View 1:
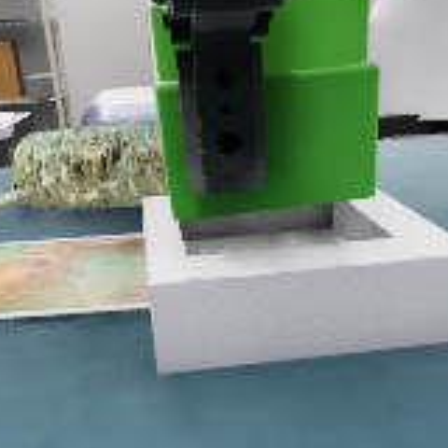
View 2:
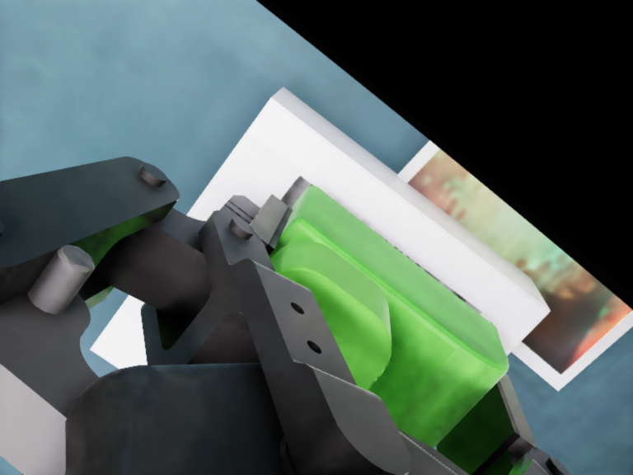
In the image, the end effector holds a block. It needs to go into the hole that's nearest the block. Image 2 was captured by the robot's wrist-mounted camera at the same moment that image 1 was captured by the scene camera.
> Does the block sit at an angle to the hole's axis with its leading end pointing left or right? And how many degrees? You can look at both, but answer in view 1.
2 deg right
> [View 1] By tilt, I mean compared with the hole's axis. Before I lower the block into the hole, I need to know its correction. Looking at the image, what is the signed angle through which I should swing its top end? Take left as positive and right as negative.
-2°
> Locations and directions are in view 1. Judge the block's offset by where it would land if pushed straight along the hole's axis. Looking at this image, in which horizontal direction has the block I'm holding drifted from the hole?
To the left.
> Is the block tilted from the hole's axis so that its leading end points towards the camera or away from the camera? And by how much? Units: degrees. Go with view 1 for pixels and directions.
2 deg away
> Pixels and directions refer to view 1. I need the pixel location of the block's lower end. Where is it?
(258, 183)
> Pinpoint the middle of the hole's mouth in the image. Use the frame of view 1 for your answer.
(271, 218)
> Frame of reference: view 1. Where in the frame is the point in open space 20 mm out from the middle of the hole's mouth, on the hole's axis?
(270, 161)
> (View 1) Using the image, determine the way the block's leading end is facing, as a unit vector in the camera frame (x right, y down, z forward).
[0.08, 0.87, 0.48]
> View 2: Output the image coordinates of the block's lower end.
(332, 339)
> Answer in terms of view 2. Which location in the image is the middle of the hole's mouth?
(322, 328)
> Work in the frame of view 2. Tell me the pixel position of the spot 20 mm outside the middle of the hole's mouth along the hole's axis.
(318, 360)
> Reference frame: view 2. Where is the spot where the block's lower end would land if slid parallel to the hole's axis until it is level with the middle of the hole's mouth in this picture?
(334, 320)
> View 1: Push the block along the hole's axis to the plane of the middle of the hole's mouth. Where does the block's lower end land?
(259, 218)
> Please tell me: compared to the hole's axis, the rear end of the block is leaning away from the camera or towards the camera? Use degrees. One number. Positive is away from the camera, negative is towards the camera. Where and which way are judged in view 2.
-3
